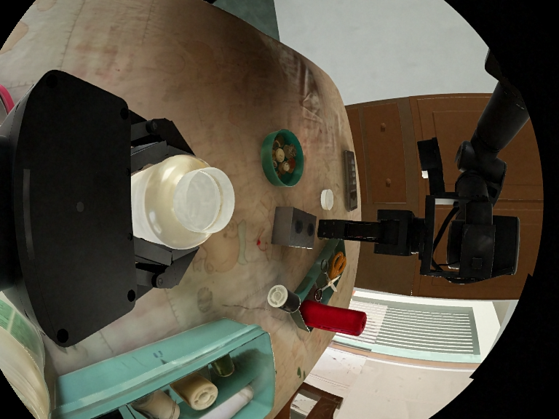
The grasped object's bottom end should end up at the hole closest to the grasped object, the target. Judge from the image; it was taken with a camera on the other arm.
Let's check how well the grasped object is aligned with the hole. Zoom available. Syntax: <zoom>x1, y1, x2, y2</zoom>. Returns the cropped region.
<zoom>250, 180, 350, 280</zoom>
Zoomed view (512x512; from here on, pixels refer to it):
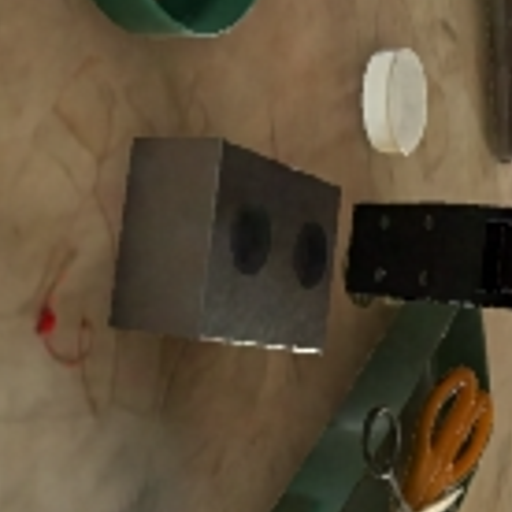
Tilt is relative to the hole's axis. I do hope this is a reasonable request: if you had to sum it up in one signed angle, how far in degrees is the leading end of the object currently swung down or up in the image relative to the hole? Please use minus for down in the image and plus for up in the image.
-9°
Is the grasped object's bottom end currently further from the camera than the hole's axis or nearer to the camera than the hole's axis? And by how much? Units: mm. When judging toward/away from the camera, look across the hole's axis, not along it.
Can't tell exactly from this view: probably between 8.0 mm nearer and 3.0 mm further. I'd look again from closer, or from another side.
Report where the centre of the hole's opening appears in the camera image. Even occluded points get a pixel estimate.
(311, 254)
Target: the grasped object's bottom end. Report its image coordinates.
(359, 274)
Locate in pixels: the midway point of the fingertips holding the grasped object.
(383, 252)
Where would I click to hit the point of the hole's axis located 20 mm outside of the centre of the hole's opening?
(369, 258)
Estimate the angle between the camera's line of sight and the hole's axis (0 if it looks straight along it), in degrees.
63 deg
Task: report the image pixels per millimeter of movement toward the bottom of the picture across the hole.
3.2
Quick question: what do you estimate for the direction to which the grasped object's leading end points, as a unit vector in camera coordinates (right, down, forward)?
[-0.78, 0.15, 0.61]
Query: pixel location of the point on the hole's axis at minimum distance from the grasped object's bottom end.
(361, 257)
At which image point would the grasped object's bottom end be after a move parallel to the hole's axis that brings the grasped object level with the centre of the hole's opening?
(309, 271)
